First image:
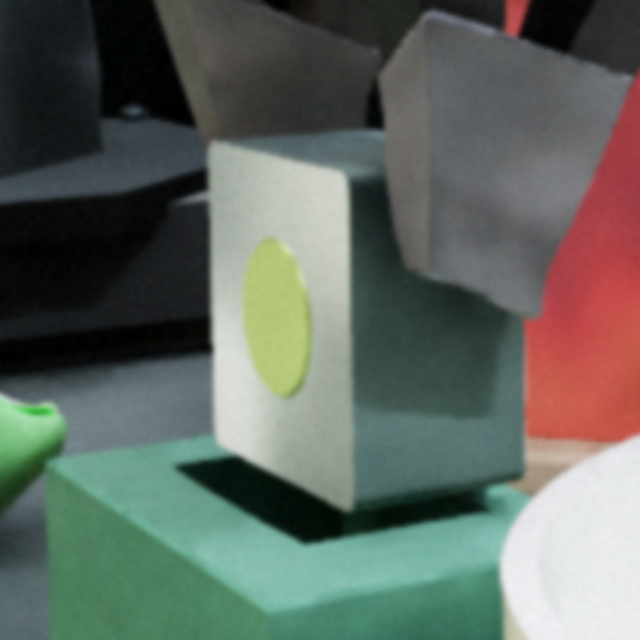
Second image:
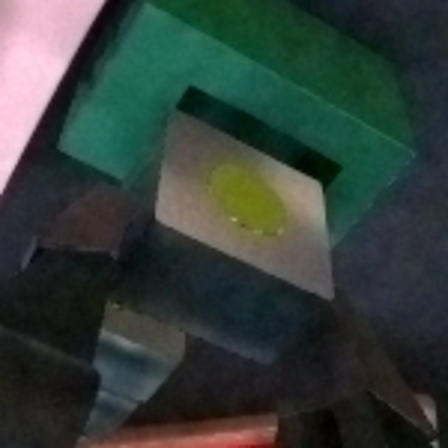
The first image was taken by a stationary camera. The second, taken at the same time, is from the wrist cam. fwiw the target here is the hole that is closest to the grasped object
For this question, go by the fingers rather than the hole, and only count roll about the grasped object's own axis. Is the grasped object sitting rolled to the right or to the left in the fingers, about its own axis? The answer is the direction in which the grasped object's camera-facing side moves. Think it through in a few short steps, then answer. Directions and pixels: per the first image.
Across its leading end, its midline runs from (280, 477) to (445, 449)
Square in the fingers, that would run from (279, 476) to (447, 450)
So it's rolled about 2° to the right
=> right
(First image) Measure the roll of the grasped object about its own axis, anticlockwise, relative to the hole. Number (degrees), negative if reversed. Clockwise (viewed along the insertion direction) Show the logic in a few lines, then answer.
Across its leading end, its midline runs from (280, 477) to (445, 449)
Matched to the hole, that would run from (280, 477) to (446, 449)
So it's rolled about 1° anticlockwise
=> +1
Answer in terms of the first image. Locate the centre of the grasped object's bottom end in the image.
(365, 463)
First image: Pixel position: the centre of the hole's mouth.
(324, 487)
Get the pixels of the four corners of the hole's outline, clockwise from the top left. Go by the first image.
(166, 466), (344, 438), (494, 510), (301, 545)
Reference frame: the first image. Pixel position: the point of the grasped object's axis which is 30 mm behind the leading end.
(361, 210)
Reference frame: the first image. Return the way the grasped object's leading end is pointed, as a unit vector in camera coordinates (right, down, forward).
[0.00, 0.99, 0.11]
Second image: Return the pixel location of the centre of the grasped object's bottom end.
(222, 180)
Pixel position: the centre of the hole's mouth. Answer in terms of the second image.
(241, 164)
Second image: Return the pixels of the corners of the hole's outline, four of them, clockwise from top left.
(190, 83), (345, 166), (286, 235), (137, 162)
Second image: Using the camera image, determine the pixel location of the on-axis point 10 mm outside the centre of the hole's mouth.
(240, 191)
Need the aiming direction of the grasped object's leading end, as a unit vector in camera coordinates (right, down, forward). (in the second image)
[0.01, -0.59, 0.81]
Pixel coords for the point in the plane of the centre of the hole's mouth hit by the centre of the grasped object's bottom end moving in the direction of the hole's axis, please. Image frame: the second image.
(222, 173)
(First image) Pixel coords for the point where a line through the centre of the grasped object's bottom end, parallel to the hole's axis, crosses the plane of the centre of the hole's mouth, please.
(365, 486)
